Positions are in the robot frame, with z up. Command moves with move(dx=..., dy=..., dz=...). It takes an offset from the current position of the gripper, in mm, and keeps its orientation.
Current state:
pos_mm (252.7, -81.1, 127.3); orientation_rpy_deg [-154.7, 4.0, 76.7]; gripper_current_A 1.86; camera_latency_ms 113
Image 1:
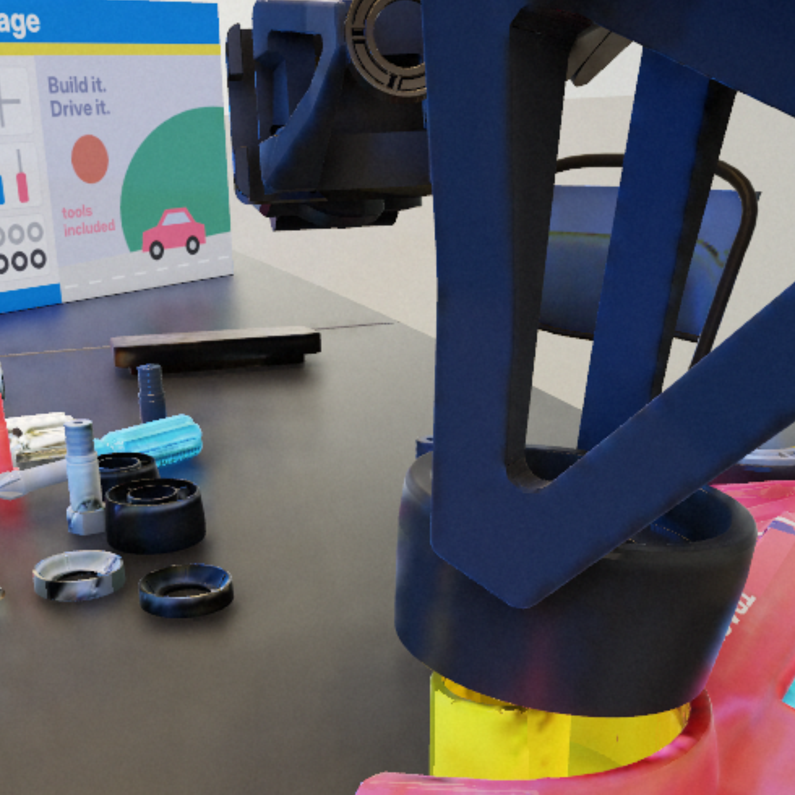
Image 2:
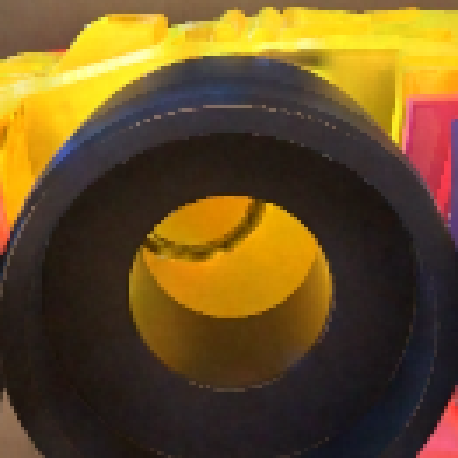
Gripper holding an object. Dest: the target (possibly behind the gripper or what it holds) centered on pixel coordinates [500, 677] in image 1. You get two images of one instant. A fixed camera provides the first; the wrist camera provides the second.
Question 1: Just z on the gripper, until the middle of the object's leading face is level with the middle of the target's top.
move(dx=0.0, dy=0.0, dz=-4.3)
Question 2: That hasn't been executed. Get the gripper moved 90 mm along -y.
move(dx=0.0, dy=-90.0, dz=0.0)
